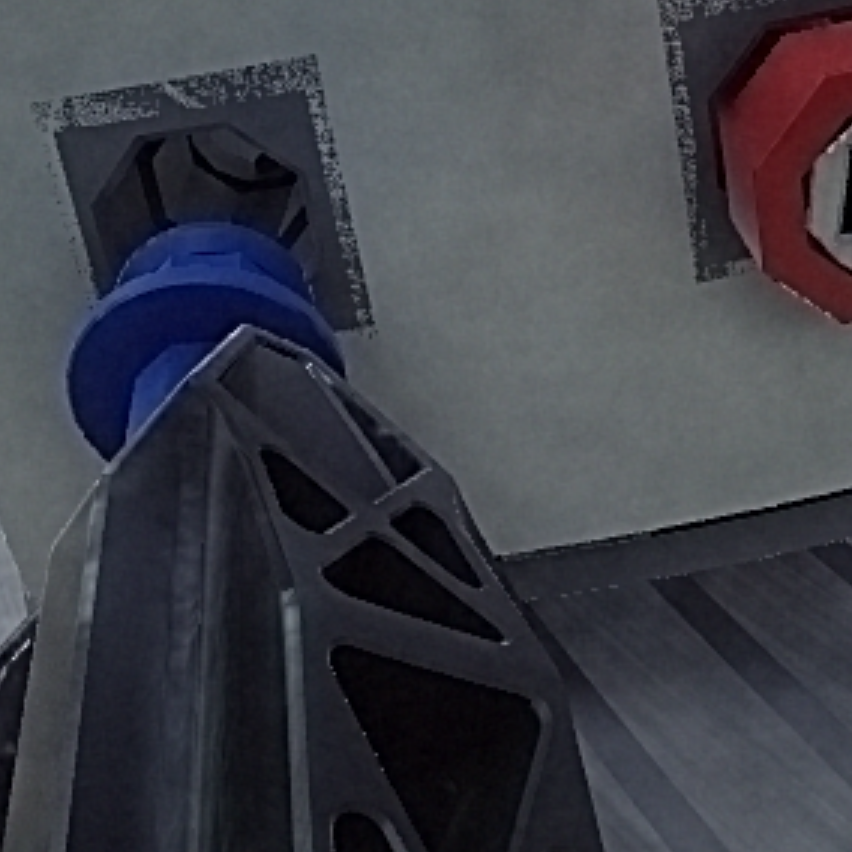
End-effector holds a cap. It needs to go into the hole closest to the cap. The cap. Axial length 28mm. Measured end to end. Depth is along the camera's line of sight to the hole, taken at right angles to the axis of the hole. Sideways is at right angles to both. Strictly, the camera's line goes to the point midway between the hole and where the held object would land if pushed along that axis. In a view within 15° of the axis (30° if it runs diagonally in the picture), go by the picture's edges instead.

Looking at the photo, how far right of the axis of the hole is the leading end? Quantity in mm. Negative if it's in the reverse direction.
2.8
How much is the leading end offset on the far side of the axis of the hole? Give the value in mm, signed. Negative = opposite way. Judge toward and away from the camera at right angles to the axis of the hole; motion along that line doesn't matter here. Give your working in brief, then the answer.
Leading end at (215, 296), hole at (208, 230)
Gap along the axis ≈ 3.6 mm
Pushed straight in, it lands at (221, 279)
Its miss has a component of 40.9 px away from the camera
Scale that way ≈ 9.5 px/mm
Offset = 40.9 / 9.5 = 4.3 mm
Final answer: 4.3
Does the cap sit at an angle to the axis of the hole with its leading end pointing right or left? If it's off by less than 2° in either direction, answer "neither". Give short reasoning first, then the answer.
Leading end at (215, 296)
10 mm back along its center line: (209, 359)
If it were straight, that would be at (195, 347)
The difference has a component of 17.0 px right
At about 11.85 px/mm, that's 17.0 / 11.85 = 1.4 mm
Its rear end leans asin(1.4 / 10) = 8° that way, so its leading end points left
Final answer: left
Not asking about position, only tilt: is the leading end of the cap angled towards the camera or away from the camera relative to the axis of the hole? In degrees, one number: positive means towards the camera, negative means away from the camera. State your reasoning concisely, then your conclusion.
Leading end at (215, 296)
10 mm back along its center line: (209, 359)
If it were straight, that would be at (195, 347)
The difference has a component of 6.2 px away from the camera
At about 9.99 px/mm, that's 6.2 / 9.99 = 0.6 mm
Its rear end leans asin(0.6 / 10) = 3° that way, so its leading end points towards the camera
Final answer: 3
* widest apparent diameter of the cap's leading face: 187 px
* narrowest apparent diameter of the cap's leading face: 154 px
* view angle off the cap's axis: 33°
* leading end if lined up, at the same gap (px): (201, 245)
